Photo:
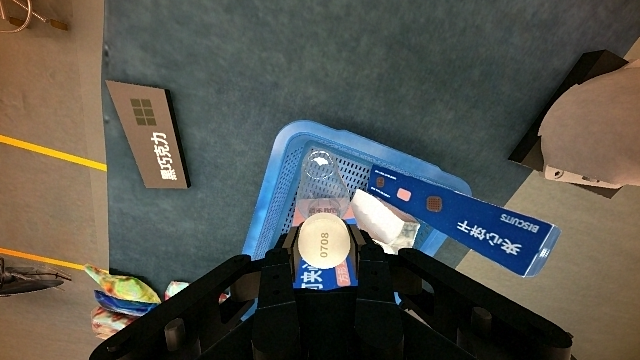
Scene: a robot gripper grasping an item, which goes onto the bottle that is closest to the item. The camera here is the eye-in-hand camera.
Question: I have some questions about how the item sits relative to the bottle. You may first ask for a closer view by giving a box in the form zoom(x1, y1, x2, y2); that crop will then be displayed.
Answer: zoom(260, 160, 390, 290)
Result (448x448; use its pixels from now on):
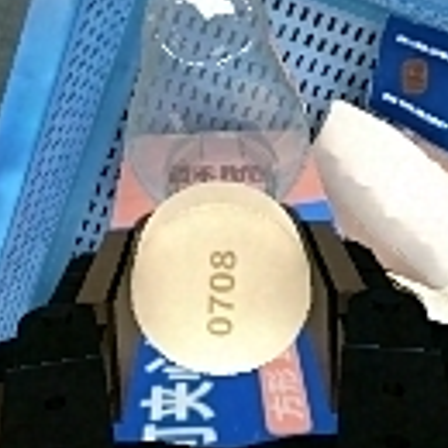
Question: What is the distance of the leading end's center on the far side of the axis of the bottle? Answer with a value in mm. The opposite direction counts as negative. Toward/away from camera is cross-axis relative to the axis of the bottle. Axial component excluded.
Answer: -9.8
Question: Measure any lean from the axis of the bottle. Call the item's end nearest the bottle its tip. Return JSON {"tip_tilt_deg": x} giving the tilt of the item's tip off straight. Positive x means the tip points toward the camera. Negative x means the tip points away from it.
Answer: {"tip_tilt_deg": -13}
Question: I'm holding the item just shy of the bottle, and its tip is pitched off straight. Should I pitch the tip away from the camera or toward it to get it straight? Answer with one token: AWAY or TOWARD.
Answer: TOWARD
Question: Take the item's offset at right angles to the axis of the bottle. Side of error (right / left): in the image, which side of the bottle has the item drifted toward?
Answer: Left
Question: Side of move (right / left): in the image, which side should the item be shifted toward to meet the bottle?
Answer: Right
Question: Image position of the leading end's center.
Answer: (219, 257)
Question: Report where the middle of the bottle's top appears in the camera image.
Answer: (223, 201)
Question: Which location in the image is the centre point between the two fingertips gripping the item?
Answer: (220, 278)
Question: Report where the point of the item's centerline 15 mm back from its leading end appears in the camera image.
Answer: (221, 290)
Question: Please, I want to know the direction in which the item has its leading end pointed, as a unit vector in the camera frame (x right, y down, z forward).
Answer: [0.00, -0.16, 0.99]
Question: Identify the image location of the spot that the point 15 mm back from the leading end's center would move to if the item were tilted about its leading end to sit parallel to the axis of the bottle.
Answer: (223, 304)
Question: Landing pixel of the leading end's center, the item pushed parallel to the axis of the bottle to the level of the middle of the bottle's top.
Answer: (213, 171)
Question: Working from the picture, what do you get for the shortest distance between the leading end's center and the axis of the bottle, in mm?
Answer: 10.0 mm
